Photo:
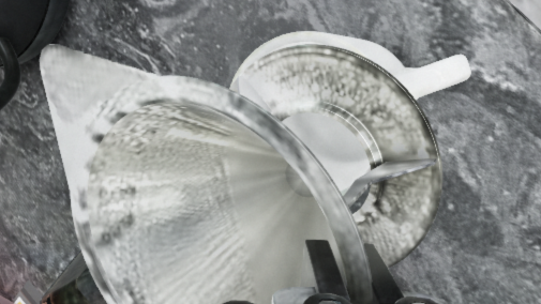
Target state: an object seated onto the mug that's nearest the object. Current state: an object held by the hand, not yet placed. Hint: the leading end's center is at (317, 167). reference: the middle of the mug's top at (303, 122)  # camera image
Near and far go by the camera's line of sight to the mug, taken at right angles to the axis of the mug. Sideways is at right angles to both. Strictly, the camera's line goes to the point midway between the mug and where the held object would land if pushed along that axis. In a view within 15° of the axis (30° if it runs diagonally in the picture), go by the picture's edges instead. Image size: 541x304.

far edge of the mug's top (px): (235, 161)
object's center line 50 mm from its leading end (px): (255, 214)
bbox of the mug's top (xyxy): [224, 32, 392, 207]
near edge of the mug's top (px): (381, 77)
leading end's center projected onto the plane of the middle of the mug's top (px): (333, 156)
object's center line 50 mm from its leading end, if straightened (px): (272, 198)
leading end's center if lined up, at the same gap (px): (284, 130)
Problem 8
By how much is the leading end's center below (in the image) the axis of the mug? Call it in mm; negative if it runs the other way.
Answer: +20.0
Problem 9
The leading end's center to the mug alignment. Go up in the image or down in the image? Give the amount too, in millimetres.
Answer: up, 20.0 mm
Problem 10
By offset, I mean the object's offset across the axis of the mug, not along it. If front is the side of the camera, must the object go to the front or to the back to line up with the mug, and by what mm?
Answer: To the back, 5.2 mm.
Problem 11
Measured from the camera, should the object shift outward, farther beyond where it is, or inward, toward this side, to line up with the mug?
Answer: Outward
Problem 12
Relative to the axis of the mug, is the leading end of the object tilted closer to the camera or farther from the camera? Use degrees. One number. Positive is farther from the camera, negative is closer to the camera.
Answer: -11
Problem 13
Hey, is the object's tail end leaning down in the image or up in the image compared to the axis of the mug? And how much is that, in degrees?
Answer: down, 3°
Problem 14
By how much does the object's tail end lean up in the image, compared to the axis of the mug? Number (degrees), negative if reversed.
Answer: -3
